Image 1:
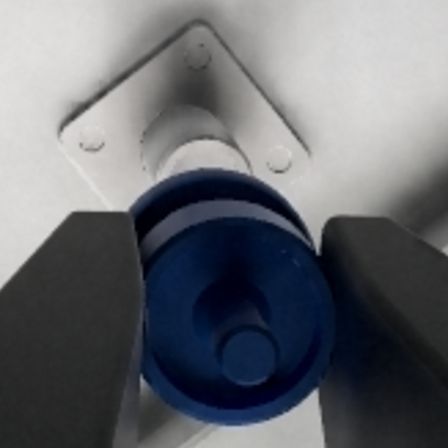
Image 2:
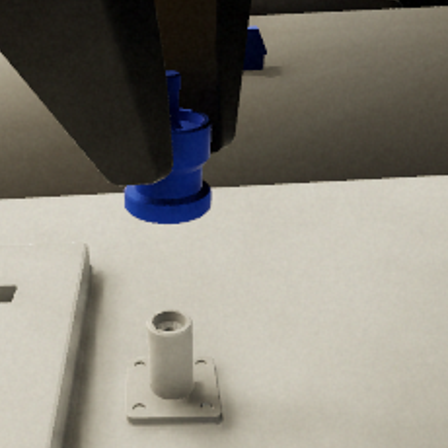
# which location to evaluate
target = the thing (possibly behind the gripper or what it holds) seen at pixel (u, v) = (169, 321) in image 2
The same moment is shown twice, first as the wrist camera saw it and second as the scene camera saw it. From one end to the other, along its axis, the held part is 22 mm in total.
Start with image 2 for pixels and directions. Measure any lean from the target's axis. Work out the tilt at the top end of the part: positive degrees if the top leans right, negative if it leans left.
+2°

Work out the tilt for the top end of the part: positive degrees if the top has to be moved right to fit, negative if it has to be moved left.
-2°

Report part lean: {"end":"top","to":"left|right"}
{"end":"top","to":"right"}

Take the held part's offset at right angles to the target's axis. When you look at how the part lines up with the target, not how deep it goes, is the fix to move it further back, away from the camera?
No

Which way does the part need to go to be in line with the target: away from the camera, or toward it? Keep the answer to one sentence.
It needs to go toward the camera.
